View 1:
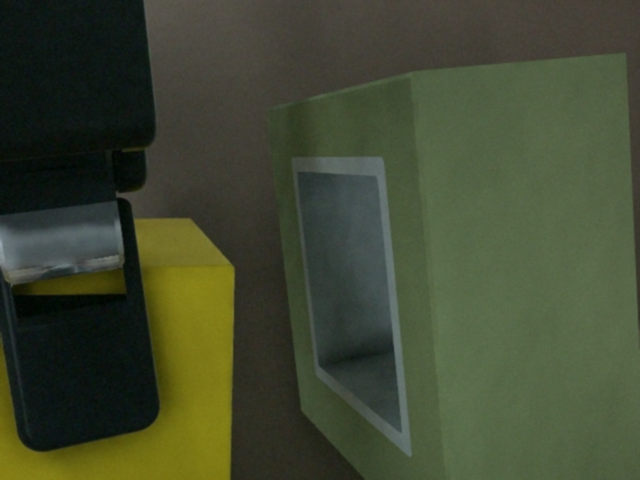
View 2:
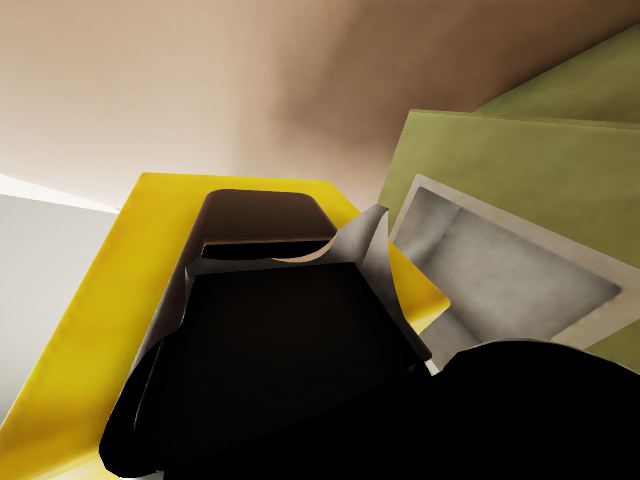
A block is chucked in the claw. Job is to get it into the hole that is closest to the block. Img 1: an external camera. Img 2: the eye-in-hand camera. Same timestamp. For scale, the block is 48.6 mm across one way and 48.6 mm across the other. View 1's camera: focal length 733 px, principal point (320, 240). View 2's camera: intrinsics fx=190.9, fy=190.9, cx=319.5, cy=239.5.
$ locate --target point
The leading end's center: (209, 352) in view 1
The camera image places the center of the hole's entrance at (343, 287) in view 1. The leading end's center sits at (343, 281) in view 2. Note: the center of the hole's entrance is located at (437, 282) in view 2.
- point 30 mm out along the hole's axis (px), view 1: (209, 311)
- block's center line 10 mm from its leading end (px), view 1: (159, 356)
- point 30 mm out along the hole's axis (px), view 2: (362, 294)
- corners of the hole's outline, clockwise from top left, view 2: (419, 185), (626, 288), (458, 398), (375, 280)
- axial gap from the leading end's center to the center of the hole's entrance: 31.8 mm
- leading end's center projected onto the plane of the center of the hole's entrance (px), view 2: (417, 272)
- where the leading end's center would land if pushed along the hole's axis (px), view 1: (351, 324)
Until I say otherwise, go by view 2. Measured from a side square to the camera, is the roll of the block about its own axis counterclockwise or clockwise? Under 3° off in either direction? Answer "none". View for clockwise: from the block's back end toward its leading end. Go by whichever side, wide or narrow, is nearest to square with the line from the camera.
counterclockwise
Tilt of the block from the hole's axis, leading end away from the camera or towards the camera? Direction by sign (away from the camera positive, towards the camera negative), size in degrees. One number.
5
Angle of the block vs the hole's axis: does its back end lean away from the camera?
no
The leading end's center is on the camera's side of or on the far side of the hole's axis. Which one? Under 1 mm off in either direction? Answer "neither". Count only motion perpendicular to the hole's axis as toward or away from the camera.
far side
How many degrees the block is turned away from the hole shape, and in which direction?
5° clockwise
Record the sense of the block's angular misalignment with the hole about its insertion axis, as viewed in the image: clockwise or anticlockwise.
clockwise
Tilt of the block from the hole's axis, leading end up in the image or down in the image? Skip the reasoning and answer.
up
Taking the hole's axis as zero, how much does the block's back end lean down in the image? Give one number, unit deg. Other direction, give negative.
5
